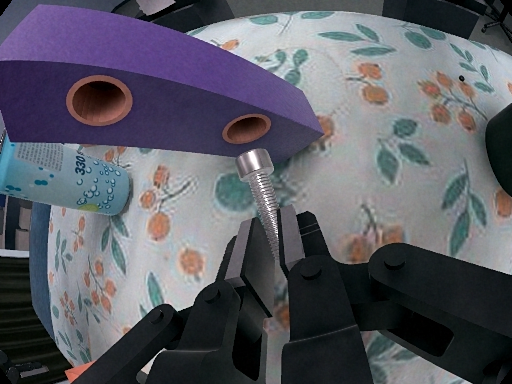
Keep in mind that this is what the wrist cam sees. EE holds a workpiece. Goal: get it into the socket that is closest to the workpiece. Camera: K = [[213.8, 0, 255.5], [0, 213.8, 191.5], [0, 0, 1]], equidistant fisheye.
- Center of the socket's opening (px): (247, 129)
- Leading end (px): (250, 156)
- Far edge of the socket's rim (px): (249, 139)
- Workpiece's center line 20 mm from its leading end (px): (264, 195)
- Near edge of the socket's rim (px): (243, 118)
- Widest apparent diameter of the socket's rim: 41 px
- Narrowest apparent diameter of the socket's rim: 22 px
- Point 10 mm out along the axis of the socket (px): (252, 146)
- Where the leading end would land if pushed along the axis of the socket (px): (243, 132)
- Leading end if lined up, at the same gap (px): (254, 154)
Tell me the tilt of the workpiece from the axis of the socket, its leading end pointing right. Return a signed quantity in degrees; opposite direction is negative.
-1
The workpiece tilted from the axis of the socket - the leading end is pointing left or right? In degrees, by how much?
1° left
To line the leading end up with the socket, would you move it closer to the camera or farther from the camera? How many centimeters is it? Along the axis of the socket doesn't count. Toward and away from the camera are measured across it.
0.1 cm closer
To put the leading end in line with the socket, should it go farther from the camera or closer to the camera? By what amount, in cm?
0.1 cm closer
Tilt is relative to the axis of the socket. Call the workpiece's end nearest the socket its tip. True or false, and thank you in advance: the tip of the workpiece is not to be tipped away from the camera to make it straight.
False
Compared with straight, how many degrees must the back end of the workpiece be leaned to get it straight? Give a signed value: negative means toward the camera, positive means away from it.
-4°
